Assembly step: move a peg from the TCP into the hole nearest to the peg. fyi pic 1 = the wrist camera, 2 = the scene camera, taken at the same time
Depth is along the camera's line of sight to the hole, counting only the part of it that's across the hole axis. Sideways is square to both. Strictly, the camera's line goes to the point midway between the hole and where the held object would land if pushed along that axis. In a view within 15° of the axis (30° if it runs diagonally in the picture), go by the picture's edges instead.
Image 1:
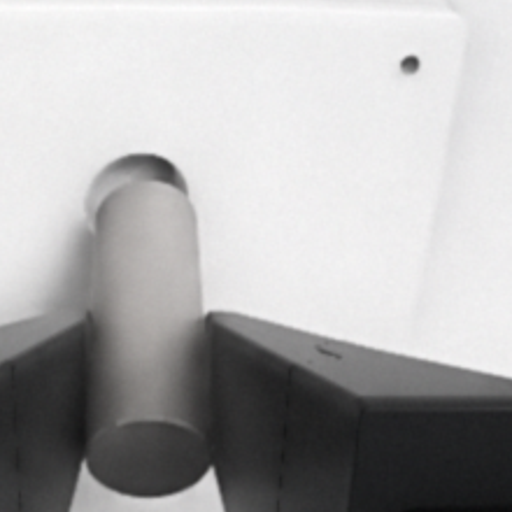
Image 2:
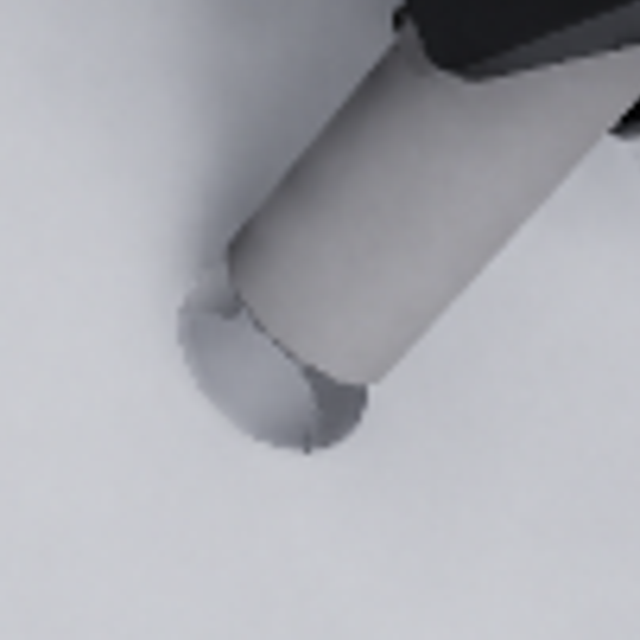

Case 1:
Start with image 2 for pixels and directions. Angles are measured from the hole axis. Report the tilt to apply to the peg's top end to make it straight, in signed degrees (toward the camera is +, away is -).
+17°
